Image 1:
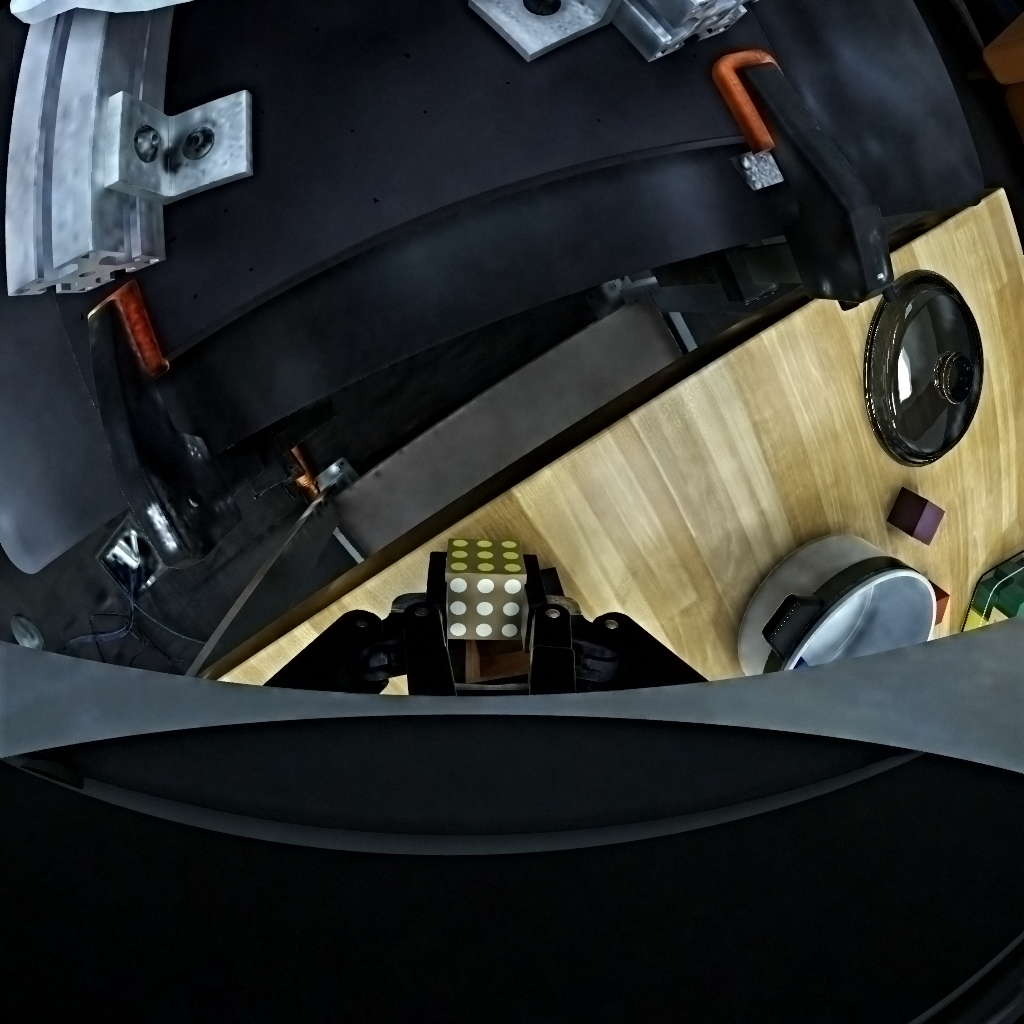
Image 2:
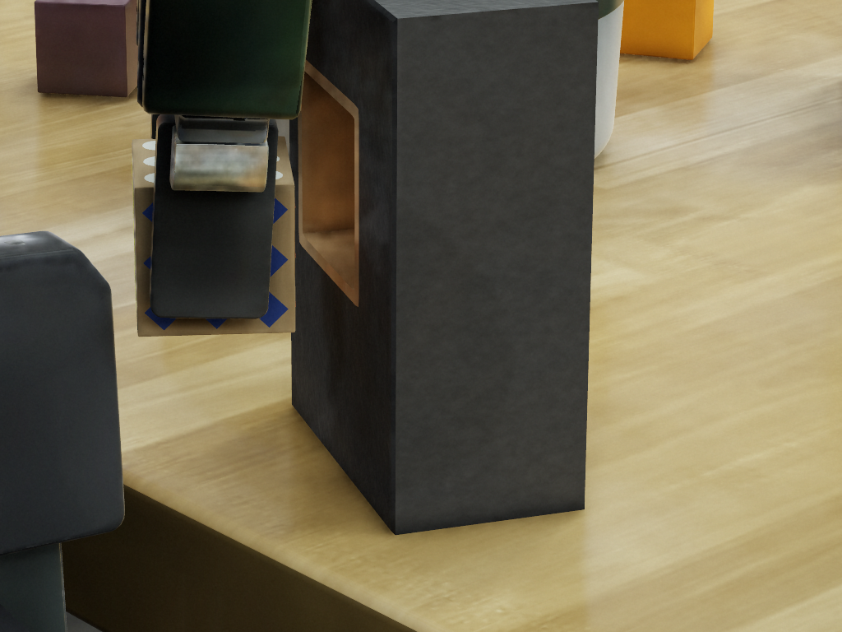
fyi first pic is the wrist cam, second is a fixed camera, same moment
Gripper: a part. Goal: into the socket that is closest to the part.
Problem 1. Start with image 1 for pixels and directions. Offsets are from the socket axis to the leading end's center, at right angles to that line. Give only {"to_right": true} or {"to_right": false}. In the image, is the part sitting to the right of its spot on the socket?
{"to_right": false}

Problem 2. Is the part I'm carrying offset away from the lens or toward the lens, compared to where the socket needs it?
It's offset away from the lens.

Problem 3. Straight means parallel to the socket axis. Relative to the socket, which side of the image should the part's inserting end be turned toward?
Right

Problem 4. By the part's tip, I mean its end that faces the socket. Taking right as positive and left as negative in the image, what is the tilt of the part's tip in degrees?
-13°
